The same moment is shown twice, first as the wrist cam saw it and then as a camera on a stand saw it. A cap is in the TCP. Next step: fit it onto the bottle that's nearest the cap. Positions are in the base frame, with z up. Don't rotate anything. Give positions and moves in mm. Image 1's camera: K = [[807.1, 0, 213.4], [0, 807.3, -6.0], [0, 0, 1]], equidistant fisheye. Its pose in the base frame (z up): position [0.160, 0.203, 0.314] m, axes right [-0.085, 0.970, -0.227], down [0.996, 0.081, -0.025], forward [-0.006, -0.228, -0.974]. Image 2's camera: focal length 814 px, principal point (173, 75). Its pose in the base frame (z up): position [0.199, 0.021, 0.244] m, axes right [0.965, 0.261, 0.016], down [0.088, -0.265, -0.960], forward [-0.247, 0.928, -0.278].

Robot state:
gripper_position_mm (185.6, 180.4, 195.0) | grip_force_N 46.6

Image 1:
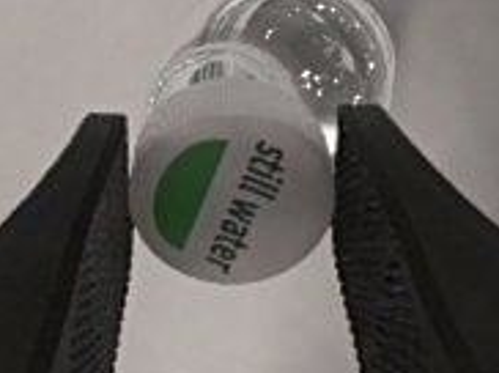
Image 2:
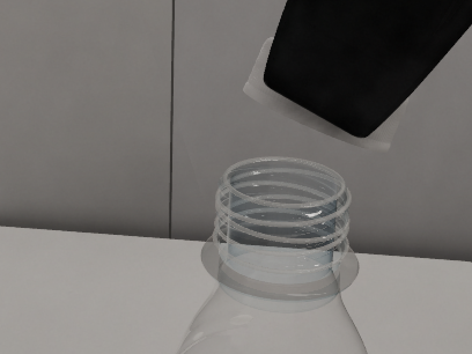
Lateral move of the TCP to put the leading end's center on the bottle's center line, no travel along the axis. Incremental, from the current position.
(-4.8, -6.2, 0.0)
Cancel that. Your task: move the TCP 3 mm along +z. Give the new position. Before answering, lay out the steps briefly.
Now at (185.6, 180.4, 195.0)
Move by (0.0, 0.0, 3.0)
x: 185.6 + 0.0 = 185.6
y: 180.4 + 0.0 = 180.4
z: 195.0 + 3.0 = 198.0
Answer: (185.6, 180.4, 198.0)
